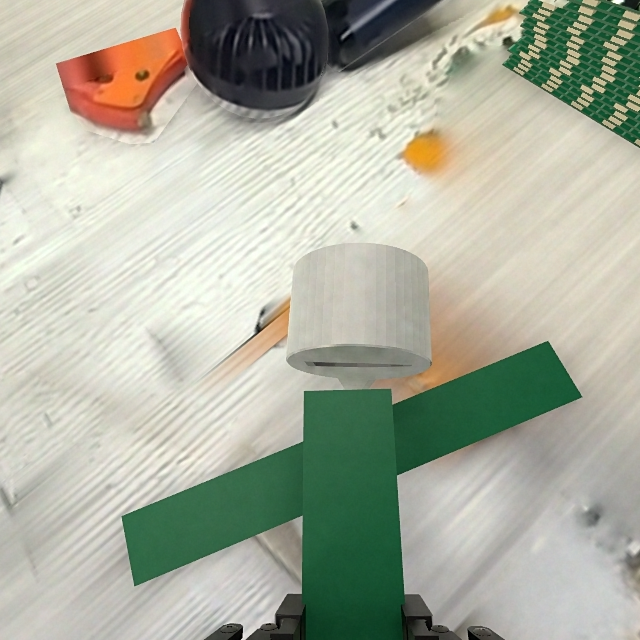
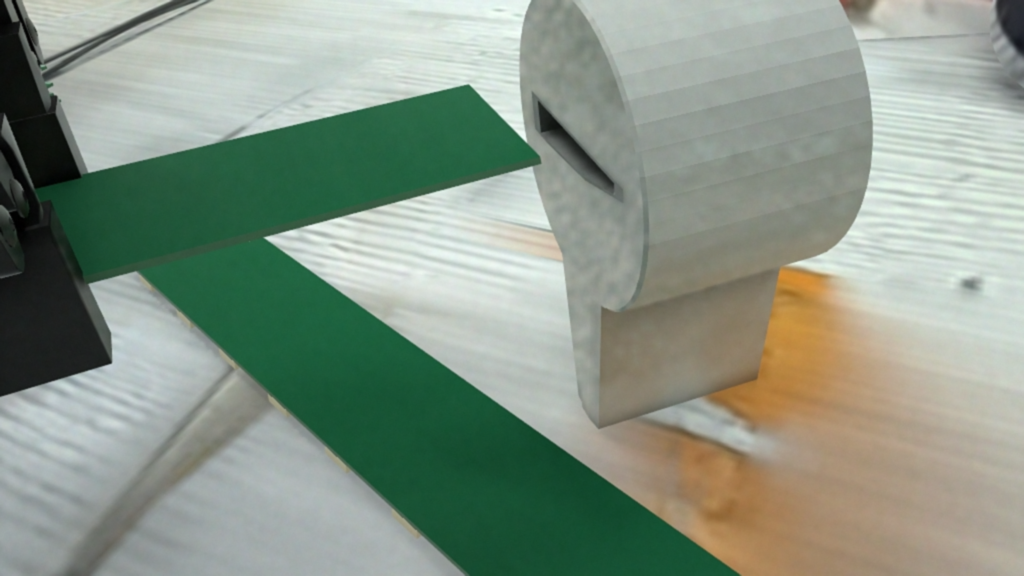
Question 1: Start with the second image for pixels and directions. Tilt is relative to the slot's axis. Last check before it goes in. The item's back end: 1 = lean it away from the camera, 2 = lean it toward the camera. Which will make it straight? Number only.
1
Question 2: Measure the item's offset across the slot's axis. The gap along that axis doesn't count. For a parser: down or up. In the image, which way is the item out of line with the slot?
up
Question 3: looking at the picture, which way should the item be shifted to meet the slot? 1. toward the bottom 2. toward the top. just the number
1
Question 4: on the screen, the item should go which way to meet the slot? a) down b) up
a
